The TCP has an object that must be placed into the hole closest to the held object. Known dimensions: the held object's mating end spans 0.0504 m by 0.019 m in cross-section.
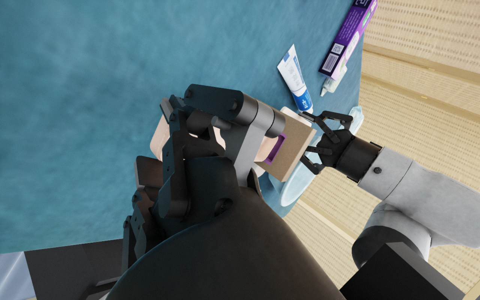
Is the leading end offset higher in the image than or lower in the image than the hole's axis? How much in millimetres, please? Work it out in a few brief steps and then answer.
Leading end at [268, 146], hole at [273, 147]
Gap along the axis ≈ 32.1 mm
Pushed straight in, it lands at [276, 147]
Its miss has a component of 0.5 px up in the image
Scale that way ≈ 0.57 px/mm
Offset = 0.5 / 0.57 = 0.9 mm
So: Higher, 0.9 mm
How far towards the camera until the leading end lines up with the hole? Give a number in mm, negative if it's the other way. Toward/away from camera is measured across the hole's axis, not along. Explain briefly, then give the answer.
Leading end at [268, 146], hole at [273, 147]
Gap along the axis ≈ 32.1 mm
Pushed straight in, it lands at [276, 147]
Its miss has a component of 2.8 px towards the camera
Scale that way ≈ 0.53 px/mm
Offset = 2.8 / 0.53 = 5.3 mm
So: -5.3
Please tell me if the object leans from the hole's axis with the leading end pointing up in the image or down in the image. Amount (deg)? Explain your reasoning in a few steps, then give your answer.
Leading end at [268, 146]
50 mm back along its center line: [252, 144]
If it were straight, that would be at [252, 143]
The difference has a component of 0.8 px down in the image
At about 0.7 px/mm, that's 0.8 / 0.7 = 1.1 mm
Its rear end leans asin(1.1 / 50) = 1° that way, so its leading end points up in the image
So: Up, 1 degree
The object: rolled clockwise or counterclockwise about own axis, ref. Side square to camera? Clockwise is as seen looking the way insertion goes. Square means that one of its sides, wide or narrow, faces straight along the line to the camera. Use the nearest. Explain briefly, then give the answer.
Across its leading end, its midline runs from [262, 155] to [274, 136]
Square to the camera, that would run from [266, 157] to [269, 134]
So it's rolled about 28° clockwise
So: Clockwise
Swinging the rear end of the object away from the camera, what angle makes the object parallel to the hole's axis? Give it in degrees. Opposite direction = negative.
0
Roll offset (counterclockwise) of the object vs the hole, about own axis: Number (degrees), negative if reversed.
-4
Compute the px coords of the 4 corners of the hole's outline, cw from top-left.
[276, 132], [285, 137], [270, 162], [262, 157]
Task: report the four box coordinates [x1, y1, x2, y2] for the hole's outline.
[262, 132, 285, 162]
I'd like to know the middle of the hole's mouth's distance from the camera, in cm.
38.1 cm
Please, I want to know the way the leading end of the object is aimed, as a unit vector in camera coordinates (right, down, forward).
[0.55, 0.04, 0.83]
